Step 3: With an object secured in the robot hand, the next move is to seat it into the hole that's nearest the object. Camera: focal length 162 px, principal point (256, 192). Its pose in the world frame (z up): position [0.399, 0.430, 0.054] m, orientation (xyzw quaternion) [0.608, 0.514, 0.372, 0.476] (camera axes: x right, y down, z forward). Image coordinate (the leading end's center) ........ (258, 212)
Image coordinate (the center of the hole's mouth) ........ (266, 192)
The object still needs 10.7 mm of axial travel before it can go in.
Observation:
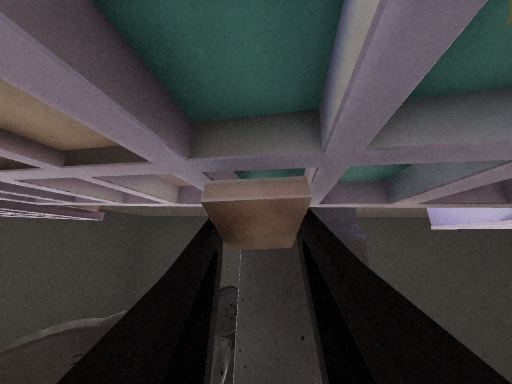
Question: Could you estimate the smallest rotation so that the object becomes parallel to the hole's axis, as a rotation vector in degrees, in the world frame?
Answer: [7, 20, 0]

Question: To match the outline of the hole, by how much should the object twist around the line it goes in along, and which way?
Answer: Anticlockwise, 8°.

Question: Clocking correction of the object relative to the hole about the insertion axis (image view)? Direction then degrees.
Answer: CCW 8 deg

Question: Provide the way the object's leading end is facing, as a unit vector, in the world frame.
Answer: [0.34, -0.13, -0.93]

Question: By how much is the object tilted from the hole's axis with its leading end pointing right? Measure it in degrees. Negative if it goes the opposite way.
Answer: -4

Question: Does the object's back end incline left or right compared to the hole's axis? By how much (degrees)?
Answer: 4° right

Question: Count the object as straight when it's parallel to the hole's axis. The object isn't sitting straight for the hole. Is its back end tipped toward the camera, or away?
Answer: Toward

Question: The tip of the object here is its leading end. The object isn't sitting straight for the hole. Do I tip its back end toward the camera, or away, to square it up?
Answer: Away

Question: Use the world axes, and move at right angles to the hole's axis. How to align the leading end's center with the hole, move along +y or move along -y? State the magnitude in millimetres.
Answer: 4.0 mm +y

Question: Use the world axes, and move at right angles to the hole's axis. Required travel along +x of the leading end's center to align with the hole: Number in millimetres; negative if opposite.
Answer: 0.7

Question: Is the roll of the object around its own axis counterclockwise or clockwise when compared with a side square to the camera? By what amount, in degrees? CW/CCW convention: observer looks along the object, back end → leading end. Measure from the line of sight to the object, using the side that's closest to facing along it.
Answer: 1° counterclockwise
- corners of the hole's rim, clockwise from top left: (202, 172), (317, 167), (303, 203), (243, 203)
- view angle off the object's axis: 61°
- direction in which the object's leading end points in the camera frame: [-0.02, -0.80, 0.59]
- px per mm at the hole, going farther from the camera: 0.5
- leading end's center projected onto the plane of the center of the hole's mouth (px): (258, 191)
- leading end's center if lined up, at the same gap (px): (266, 212)
